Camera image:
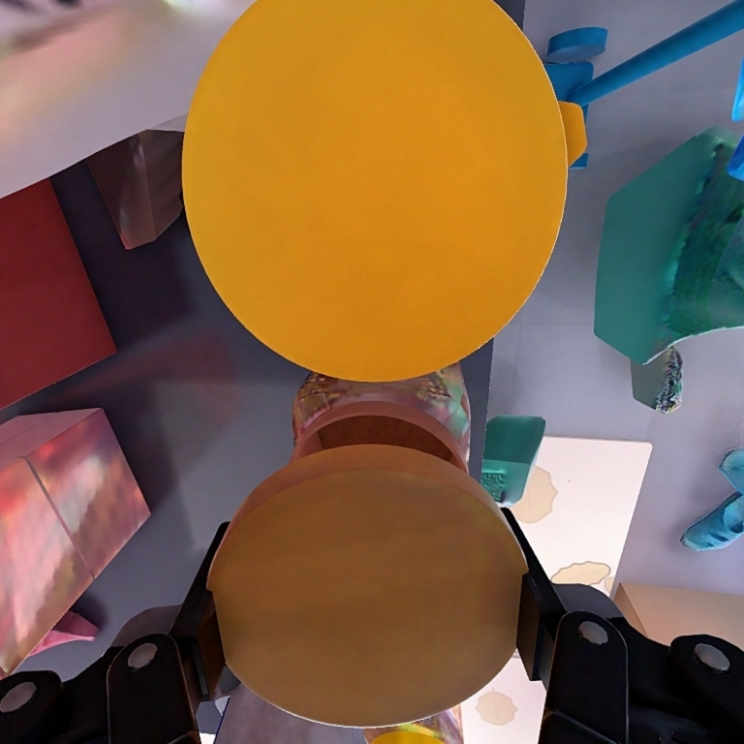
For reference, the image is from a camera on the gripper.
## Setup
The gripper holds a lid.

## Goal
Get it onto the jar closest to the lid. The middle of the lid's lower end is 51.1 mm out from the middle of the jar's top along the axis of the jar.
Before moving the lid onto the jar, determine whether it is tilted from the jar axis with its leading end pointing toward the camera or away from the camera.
Away
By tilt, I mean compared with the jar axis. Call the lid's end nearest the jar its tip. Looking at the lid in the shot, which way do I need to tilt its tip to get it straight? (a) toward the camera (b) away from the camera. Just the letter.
a
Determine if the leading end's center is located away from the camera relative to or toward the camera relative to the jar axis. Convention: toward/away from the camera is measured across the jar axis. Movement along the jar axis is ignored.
Toward
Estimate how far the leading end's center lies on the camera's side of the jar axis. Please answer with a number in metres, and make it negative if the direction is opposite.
0.0147
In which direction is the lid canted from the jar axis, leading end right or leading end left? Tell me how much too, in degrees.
Left, 7 degrees
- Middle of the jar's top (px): [376, 493]
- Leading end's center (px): [369, 577]
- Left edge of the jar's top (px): [285, 477]
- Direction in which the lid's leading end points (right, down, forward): [-0.03, -0.28, 0.96]
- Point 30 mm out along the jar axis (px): [366, 553]
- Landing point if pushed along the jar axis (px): [385, 463]
